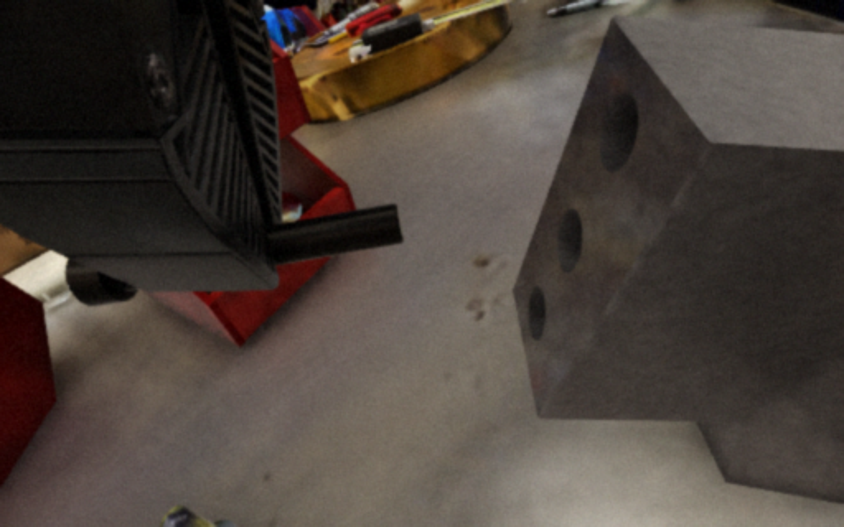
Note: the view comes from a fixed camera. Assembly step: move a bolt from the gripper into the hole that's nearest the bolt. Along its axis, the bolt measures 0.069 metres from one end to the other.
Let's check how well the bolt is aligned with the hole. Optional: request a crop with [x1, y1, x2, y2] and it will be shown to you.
[250, 40, 670, 460]
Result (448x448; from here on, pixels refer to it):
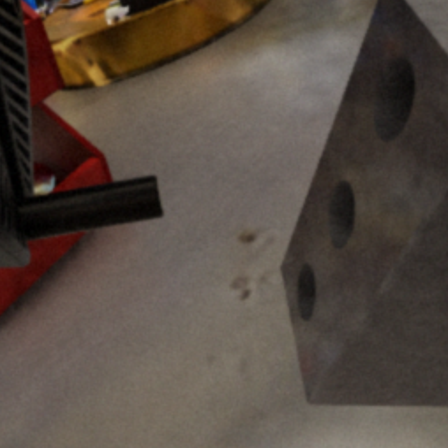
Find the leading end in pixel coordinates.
(161, 195)
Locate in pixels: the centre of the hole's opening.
(340, 214)
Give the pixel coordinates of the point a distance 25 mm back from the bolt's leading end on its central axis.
(35, 217)
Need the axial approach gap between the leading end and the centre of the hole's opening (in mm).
34.2 mm
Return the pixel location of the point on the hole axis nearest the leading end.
(161, 206)
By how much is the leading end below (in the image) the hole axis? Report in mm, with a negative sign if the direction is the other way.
-2.0
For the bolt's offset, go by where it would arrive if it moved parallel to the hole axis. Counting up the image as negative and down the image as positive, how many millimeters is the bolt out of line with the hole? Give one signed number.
-2.0 mm
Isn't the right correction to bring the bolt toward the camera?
Yes
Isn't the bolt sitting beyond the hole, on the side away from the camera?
Yes
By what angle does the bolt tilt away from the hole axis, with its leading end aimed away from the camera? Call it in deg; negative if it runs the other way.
-7
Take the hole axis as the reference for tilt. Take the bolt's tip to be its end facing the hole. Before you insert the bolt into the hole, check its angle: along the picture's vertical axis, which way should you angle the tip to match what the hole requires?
Down
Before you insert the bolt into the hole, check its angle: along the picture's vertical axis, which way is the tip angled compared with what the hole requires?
Up
